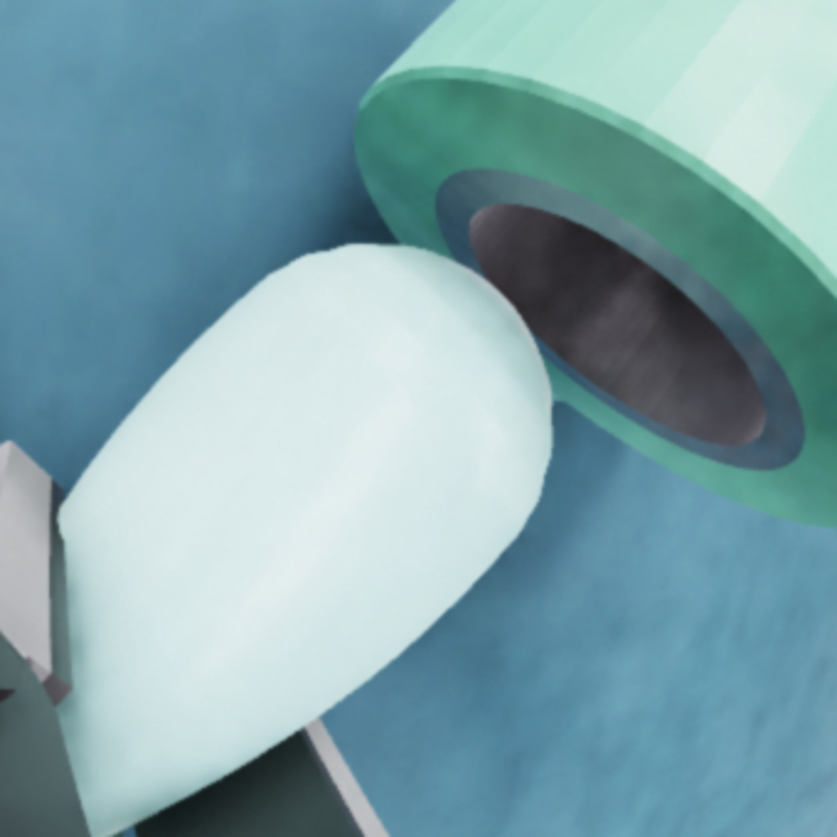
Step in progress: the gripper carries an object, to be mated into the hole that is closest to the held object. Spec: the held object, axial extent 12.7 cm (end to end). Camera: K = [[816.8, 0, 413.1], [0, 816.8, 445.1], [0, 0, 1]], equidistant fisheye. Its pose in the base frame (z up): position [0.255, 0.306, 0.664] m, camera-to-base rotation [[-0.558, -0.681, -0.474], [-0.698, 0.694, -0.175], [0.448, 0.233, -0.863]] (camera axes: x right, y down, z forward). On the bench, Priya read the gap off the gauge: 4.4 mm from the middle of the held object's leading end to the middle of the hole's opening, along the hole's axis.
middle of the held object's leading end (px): [500, 301]
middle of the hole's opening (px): [613, 333]
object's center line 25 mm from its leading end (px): [300, 497]
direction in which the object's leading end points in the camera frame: [0.71, -0.70, 0.09]
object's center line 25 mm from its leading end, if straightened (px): [329, 522]
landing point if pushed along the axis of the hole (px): [528, 265]
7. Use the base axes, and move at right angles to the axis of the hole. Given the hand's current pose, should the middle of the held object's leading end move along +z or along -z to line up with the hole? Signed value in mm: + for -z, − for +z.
-4.6
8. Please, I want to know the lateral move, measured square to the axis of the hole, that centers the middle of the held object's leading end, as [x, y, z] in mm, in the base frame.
[-8.8, -1.3, 4.6]
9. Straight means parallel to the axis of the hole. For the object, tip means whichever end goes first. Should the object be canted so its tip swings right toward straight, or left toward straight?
Left
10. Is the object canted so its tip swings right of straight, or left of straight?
Right
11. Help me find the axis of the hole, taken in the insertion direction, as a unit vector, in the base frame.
[0.15, -0.99, 0.00]
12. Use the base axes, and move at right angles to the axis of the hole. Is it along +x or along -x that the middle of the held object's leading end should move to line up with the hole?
-x
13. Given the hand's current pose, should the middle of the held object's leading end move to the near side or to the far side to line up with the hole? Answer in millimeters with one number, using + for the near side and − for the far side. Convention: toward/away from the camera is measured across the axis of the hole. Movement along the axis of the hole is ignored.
-0.9
